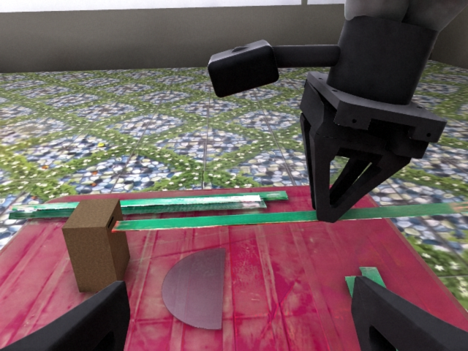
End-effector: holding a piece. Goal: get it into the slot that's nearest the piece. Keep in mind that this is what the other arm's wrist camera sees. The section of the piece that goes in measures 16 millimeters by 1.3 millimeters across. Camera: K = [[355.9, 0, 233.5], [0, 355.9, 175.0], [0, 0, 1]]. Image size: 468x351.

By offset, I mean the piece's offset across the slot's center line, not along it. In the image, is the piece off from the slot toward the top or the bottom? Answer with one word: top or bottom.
bottom
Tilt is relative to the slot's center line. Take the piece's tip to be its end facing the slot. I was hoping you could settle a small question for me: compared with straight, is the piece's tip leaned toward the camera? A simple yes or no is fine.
No
